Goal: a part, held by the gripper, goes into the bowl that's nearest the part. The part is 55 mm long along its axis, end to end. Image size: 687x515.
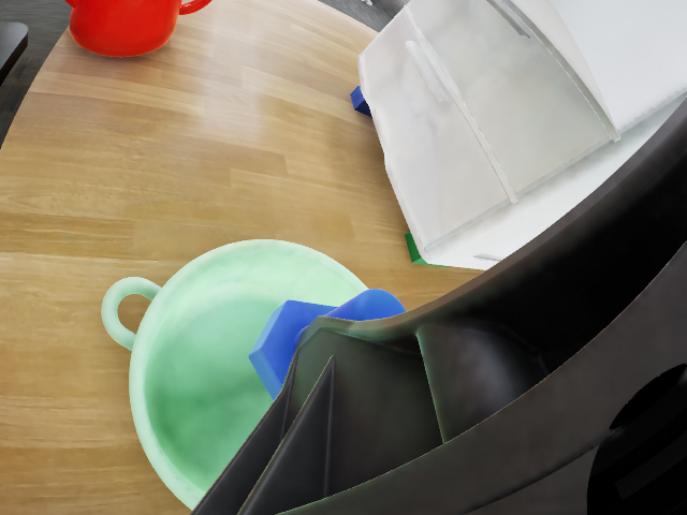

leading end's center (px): (301, 360)
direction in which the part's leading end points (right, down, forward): [-0.57, 0.45, 0.69]
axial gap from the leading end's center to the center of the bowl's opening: 18 mm
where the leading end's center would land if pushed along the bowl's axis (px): (283, 365)
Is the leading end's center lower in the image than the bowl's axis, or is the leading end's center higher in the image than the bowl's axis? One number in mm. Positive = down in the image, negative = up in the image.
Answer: -11
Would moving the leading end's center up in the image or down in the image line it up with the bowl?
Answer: down
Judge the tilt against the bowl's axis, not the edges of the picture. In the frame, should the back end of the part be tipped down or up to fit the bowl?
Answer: down
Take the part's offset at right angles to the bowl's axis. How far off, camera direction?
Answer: 5 mm too close to the camera.
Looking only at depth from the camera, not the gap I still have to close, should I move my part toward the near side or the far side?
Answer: Toward the far side.
